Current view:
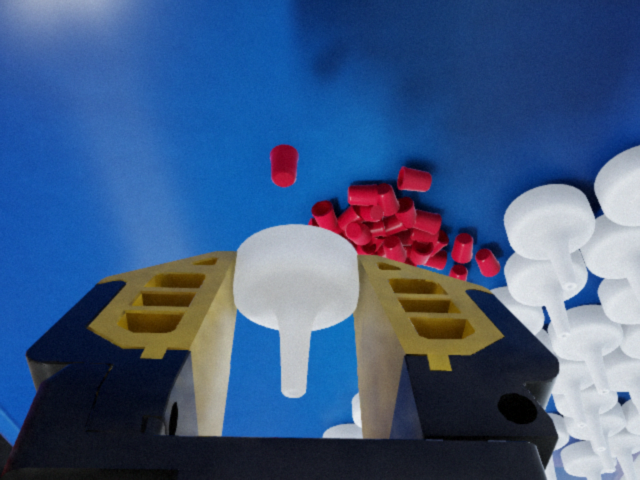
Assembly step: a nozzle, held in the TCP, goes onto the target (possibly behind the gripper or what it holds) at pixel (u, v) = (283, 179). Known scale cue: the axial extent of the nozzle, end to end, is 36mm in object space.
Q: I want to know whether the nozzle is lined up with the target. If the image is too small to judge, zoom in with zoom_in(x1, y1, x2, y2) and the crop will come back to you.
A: zoom_in(160, 140, 410, 390)
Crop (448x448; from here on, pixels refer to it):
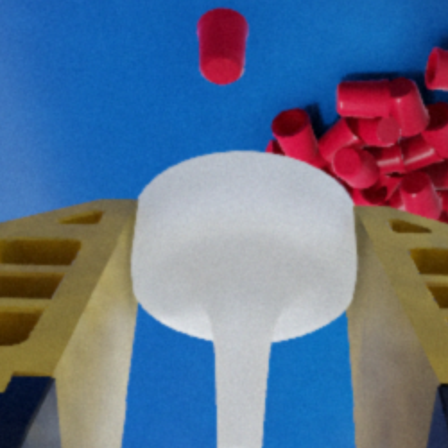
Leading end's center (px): (245, 222)
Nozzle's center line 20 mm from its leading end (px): (242, 343)
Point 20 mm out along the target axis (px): (219, 165)
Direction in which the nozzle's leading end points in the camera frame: [0.00, -0.78, 0.63]
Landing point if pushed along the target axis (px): (246, 81)

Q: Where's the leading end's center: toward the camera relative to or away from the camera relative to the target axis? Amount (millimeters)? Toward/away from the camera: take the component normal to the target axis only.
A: 2.0 mm away

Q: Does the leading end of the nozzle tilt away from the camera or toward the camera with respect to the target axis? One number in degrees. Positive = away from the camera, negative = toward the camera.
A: -3
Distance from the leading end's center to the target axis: 4.5 mm
